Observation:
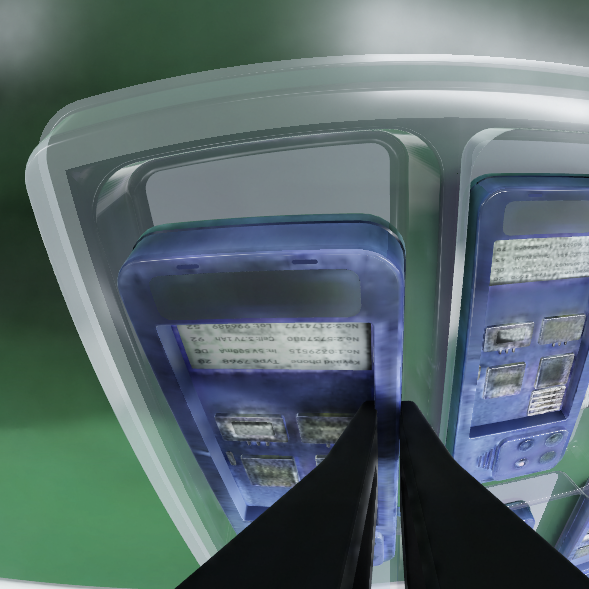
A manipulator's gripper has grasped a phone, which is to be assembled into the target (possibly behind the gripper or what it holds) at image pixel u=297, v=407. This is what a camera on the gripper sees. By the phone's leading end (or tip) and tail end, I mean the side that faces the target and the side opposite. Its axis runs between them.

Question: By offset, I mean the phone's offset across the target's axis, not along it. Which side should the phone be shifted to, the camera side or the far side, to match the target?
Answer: The far side, 5.3 mm.
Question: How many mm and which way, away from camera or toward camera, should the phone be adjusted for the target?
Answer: 5.3 mm away from the camera.
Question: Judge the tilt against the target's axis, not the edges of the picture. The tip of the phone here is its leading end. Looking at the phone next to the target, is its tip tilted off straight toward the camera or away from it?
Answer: Its tip is tilted off toward the camera.
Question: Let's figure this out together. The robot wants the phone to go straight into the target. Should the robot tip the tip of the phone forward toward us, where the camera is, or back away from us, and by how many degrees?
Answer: Back away from us, 6 degrees.
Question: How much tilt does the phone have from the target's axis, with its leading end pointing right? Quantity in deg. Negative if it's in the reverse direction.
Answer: 12
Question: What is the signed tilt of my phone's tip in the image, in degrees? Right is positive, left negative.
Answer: 12°
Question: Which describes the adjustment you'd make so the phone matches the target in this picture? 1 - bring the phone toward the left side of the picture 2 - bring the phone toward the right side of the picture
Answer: 1
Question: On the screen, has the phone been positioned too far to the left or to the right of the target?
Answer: It has been positioned too far to the right.
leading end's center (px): [304, 426]
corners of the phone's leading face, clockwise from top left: [132, 224], [419, 210], [402, 531], [254, 526]
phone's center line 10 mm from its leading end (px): [300, 456]
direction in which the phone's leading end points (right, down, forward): [0.02, -0.74, 0.68]
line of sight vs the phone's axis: 53°
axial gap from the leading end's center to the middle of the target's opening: 13.8 mm
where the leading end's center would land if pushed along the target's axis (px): [300, 393]
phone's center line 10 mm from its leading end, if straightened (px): [308, 453]
